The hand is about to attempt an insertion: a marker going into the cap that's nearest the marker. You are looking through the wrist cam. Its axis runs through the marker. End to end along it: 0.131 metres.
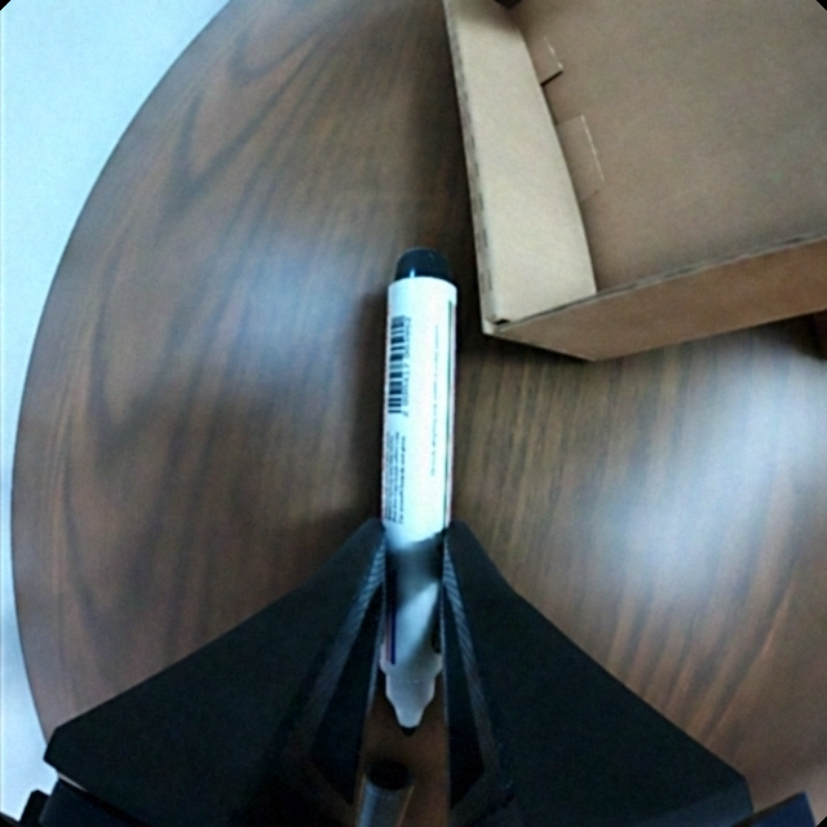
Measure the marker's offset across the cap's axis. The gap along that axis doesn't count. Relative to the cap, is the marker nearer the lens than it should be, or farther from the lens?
Farther
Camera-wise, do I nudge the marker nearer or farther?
nearer
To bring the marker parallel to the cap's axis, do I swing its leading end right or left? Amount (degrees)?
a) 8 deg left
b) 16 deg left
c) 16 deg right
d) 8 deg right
a
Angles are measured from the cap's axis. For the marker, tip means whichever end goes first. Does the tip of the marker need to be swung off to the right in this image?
No.
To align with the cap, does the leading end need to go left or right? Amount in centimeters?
0.24 cm left
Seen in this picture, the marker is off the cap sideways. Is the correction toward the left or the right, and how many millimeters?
Toward the left, 2.4 mm
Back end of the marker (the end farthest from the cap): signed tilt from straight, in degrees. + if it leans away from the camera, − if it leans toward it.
-7°
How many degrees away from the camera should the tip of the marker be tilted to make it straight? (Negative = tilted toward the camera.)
-7°
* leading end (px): (408, 735)
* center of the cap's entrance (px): (390, 774)
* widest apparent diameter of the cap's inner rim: 45 px
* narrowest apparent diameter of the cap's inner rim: 28 px
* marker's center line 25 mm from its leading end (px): (410, 672)
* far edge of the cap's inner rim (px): (393, 761)
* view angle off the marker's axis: 45 deg
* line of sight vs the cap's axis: 45 deg
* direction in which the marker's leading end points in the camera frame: [-0.03, 1.00, -0.03]
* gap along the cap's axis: 1.56 cm
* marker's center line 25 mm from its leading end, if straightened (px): (424, 668)
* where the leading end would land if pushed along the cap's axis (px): (399, 769)
